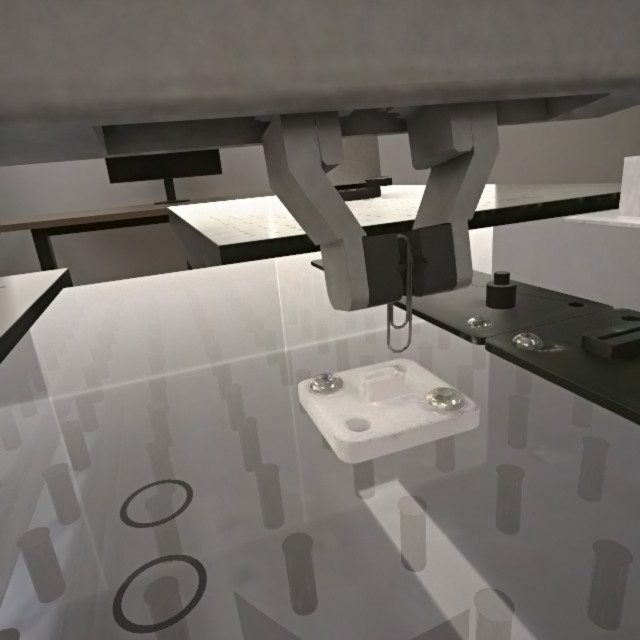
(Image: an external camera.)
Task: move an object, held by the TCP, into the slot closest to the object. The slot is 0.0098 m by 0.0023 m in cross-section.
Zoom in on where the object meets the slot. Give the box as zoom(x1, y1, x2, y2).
zoom(320, 240, 480, 400)
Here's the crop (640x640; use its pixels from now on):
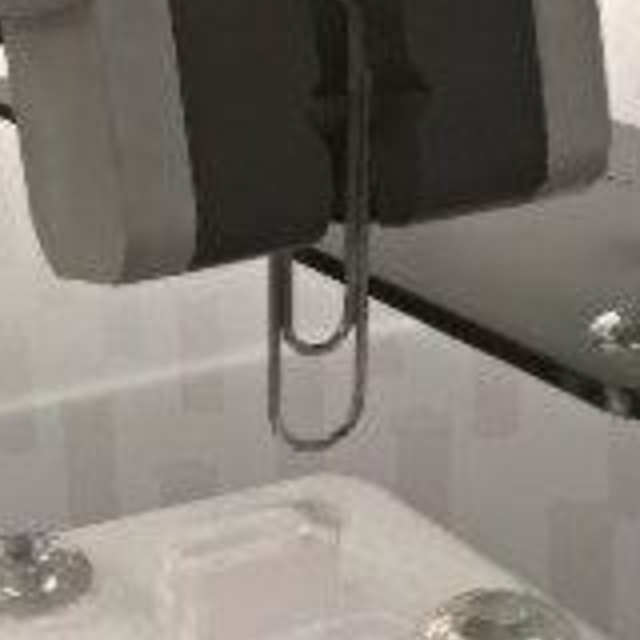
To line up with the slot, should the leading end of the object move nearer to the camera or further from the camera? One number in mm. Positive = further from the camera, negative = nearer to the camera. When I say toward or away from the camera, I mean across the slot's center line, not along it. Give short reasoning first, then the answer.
Bottom at (316, 451), slot at (244, 536)
Gap along the axis ≈ 4.0 mm
Pushed straight in, it lands at (318, 502)
Its miss has a component of 32.6 px further from the camera
Scale that way ≈ 5.85 px/mm
Offset = 32.6 / 5.85 = 5.6 mm
So: -5.6
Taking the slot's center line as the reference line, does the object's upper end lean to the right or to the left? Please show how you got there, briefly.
Bottom at (316, 451)
30 mm back along its center line: (322, 46)
If it were straight, that would be at (303, 37)
The difference has a component of 17.3 px to the right
At about 15.32 px/mm, that's 17.3 / 15.32 = 1.1 mm
Its upper end leans asin(1.1 / 30) = 2° that way, so its bottom points to the left
So: right
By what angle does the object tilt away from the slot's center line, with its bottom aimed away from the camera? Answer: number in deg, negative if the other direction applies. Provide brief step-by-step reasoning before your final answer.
If it were straight, the object would be seen about 67° from end-on
It's seen about 62° from end-on
Its upper end leans 67 - 62 = 5° nearer to the camera, so its bottom points further from the camera
So: 5
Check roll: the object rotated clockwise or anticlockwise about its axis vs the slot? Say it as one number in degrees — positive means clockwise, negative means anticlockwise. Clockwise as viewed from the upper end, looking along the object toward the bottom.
0
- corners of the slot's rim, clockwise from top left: (174, 545), (298, 516), (313, 527), (188, 557)
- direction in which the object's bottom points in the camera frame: [0.06, 0.91, 0.41]
